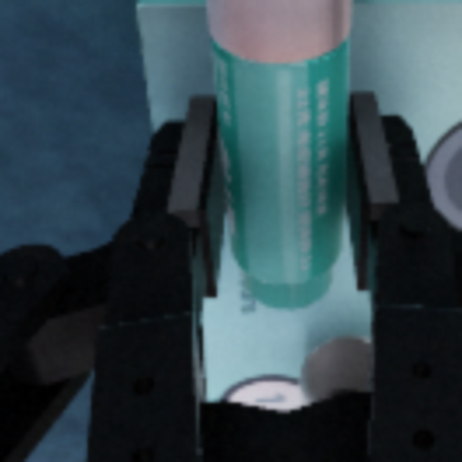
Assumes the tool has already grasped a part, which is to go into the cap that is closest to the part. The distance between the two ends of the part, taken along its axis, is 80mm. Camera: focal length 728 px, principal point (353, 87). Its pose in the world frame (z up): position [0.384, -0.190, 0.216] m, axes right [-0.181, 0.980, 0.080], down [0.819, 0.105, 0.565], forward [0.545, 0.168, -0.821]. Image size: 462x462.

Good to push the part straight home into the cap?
No. Shift the part 15.2 mm to the right and 0.7 mm toward the viewer. Then guide it straight in.
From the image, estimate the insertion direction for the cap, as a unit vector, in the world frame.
[0.99, 0.15, 0.02]
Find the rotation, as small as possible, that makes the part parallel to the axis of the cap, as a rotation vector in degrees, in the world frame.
[0, -1, 0]
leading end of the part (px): (288, 273)
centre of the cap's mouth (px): (349, 373)
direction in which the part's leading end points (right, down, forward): [-0.03, 0.83, 0.56]
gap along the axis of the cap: 36.4 mm
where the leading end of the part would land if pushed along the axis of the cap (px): (291, 371)
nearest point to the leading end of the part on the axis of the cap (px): (353, 276)
